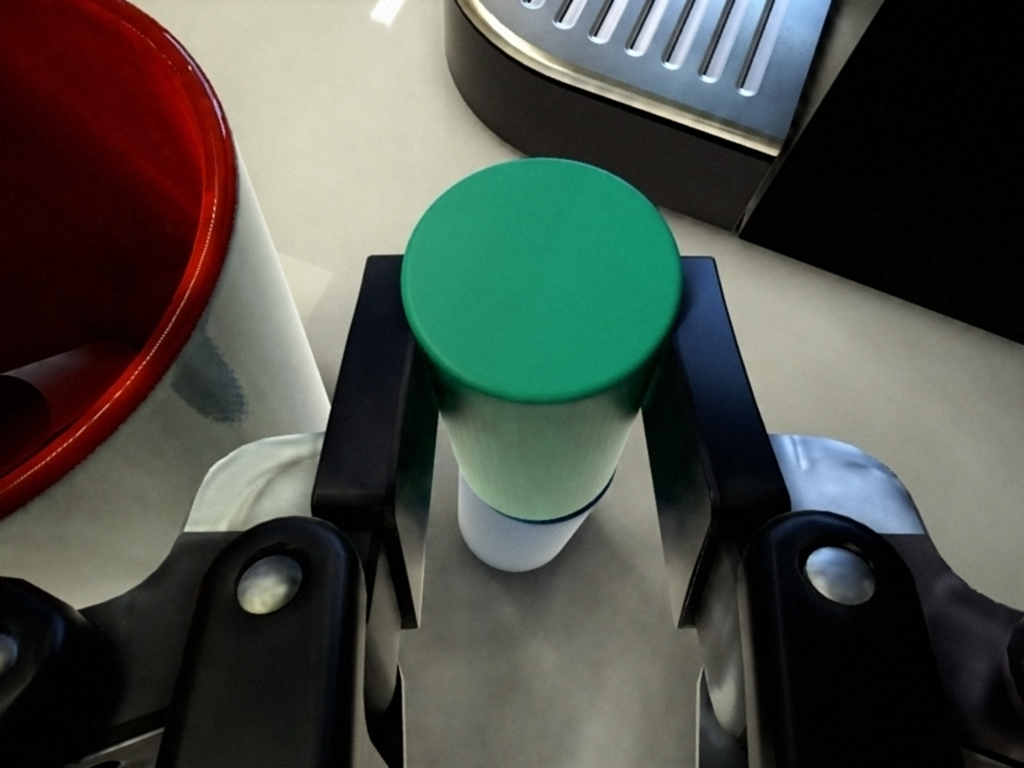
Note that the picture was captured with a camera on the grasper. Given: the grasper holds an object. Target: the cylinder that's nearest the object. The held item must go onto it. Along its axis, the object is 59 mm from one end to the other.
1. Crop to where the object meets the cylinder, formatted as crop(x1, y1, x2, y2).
crop(300, 130, 740, 570)
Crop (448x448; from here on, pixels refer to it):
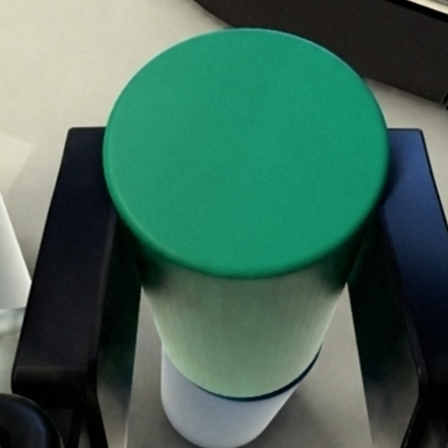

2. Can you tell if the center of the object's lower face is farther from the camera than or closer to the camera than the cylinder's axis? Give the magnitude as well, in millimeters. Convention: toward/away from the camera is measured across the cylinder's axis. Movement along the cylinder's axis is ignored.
Closer, 1 mm

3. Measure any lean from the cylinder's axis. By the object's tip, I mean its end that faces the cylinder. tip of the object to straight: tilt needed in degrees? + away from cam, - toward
-2°

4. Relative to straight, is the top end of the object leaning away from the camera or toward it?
It leans 2 degrees toward the camera.

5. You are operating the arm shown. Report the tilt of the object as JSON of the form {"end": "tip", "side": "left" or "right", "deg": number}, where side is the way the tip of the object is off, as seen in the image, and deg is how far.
{"end": "tip", "side": "right", "deg": 5}

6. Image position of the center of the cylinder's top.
(244, 319)

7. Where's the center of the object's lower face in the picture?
(241, 315)

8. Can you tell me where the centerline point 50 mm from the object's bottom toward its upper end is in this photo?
(244, 183)

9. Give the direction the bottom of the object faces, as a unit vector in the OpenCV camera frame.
[0.03, 0.37, 0.93]

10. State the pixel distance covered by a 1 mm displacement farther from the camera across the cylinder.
5.3

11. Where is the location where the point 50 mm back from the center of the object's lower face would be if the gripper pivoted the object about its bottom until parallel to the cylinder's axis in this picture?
(284, 177)

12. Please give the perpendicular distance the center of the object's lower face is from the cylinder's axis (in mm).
1 mm
